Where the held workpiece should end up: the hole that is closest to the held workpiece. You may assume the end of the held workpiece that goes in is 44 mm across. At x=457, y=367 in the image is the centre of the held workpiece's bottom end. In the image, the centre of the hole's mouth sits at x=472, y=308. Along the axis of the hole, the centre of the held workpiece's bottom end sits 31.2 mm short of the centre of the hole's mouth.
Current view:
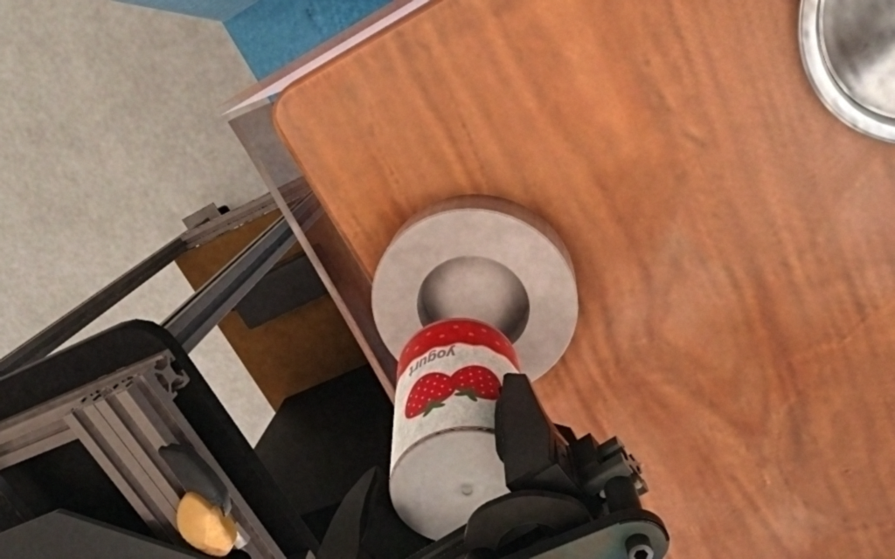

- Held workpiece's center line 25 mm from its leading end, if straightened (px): x=449, y=407
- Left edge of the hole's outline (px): x=417, y=296
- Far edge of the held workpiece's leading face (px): x=447, y=414
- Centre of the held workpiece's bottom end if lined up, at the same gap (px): x=464, y=346
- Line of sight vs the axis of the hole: 27 deg
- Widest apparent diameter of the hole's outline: 113 px
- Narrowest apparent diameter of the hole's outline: 101 px
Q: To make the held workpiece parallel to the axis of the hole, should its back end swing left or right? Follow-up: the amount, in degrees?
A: Left, 10 deg
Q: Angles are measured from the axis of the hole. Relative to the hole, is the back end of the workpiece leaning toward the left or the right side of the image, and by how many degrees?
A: Toward the right side, 10 degrees
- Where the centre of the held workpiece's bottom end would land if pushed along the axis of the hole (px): x=466, y=328
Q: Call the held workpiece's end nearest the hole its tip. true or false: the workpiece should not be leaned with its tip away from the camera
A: false
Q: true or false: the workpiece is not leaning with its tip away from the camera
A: true
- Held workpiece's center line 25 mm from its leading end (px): x=461, y=412
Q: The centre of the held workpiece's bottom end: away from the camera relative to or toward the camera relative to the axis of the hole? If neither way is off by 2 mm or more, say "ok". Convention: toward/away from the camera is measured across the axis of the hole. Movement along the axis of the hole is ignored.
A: Away
